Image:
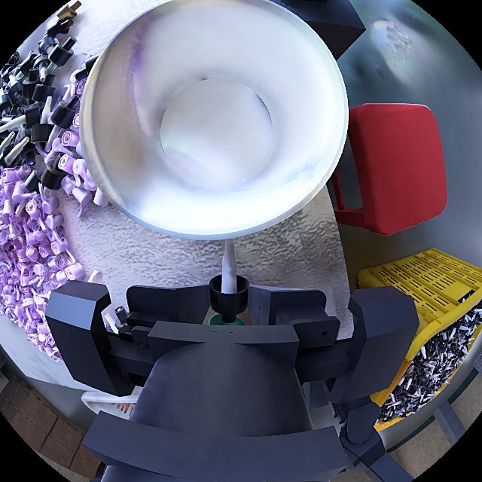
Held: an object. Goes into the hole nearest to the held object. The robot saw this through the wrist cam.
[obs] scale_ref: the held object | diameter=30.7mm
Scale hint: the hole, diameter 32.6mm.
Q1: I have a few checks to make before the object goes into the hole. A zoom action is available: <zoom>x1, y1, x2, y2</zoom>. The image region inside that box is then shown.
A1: <zoom>140, 210, 320, 390</zoom>
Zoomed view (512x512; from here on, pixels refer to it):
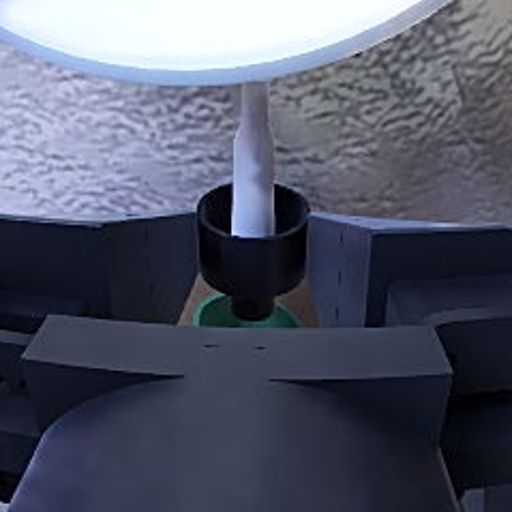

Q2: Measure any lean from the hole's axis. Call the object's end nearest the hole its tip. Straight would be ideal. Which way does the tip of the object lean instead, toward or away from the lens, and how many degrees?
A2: Away from the lens, 3°

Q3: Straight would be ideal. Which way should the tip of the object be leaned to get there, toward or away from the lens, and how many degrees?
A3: Toward the lens, 3°

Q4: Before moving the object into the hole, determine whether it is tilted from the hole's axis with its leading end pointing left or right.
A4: right

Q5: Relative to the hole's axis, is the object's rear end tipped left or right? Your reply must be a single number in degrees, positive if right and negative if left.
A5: -12

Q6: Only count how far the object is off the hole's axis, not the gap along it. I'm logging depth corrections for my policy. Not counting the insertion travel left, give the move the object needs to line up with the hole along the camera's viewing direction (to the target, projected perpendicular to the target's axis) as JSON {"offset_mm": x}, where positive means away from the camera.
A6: {"offset_mm": 2}

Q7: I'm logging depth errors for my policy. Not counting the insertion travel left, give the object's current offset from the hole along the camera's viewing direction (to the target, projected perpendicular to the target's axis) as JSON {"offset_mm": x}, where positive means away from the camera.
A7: {"offset_mm": -2}

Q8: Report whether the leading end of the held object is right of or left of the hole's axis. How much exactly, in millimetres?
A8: 1 mm left

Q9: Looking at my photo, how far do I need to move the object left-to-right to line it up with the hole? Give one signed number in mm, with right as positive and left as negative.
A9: +1 mm
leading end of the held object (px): (252, 307)
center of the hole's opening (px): (250, 327)
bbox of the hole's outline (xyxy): [198, 294, 300, 364]
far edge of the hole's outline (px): (258, 297)
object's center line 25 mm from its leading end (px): (253, 239)
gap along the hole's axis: 10 mm
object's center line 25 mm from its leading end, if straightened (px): (271, 240)
